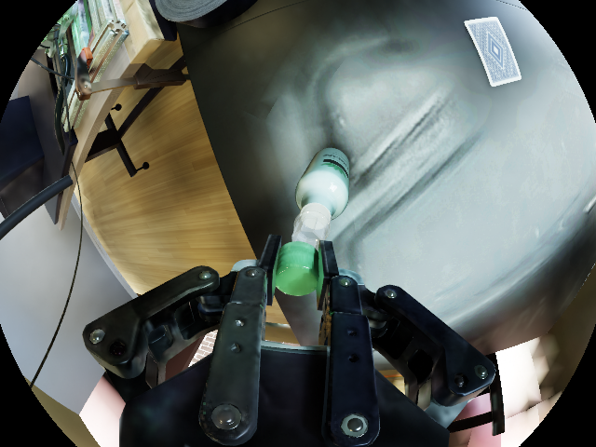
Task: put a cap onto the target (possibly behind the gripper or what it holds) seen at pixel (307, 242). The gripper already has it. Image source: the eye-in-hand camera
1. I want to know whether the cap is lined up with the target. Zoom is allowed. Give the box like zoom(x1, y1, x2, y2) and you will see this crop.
zoom(250, 220, 350, 320)
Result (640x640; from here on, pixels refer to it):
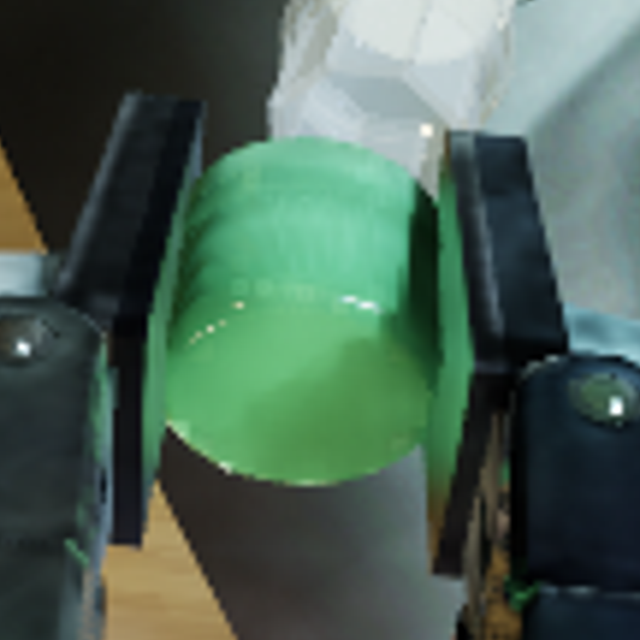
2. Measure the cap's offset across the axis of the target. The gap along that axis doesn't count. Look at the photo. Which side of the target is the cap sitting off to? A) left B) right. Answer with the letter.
A
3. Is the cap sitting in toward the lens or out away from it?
out
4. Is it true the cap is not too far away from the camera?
No
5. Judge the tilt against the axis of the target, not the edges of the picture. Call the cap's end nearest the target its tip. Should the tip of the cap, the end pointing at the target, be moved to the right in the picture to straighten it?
Yes
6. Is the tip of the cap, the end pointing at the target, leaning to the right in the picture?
No
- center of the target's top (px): [366, 145]
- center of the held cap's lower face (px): [308, 241]
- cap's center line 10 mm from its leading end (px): [304, 317]
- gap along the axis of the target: 1.19 cm
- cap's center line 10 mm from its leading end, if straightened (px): [282, 315]
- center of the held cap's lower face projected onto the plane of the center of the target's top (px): [335, 162]
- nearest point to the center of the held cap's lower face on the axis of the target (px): [341, 224]
